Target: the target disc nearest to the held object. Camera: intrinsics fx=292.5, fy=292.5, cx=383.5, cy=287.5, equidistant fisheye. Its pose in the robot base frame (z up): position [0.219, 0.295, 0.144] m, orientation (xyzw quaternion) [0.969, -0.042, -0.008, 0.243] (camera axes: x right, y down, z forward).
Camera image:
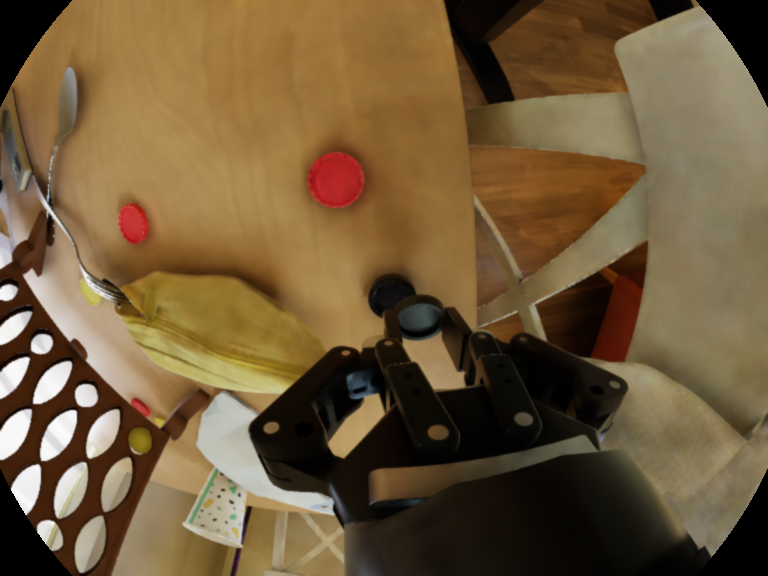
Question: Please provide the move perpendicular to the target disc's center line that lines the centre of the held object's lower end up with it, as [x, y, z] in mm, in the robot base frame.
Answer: [-14.8, 0.8, 0.0]
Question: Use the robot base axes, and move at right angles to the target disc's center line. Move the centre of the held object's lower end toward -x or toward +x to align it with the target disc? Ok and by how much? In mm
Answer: 14.8 mm -x
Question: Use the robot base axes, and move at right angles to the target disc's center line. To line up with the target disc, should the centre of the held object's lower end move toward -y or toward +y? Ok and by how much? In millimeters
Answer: 0.8 mm +y
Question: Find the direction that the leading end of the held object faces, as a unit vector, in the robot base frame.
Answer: [-0.01, 0.19, -0.98]
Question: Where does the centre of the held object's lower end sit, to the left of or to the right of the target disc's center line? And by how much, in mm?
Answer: 14.8 mm right
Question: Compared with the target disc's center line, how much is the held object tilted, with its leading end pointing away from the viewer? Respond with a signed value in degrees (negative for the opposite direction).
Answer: -11
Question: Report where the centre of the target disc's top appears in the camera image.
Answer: (392, 300)
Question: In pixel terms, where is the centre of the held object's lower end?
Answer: (418, 314)
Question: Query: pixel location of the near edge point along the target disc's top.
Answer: (389, 278)
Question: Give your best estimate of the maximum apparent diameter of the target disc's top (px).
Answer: 49
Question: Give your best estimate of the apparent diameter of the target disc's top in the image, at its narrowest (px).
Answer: 42
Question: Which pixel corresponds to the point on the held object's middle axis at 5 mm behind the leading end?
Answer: (419, 320)
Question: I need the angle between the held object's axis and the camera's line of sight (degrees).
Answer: 45
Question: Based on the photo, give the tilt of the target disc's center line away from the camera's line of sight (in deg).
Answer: 31
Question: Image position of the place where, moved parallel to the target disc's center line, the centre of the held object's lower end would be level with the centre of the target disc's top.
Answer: (415, 299)
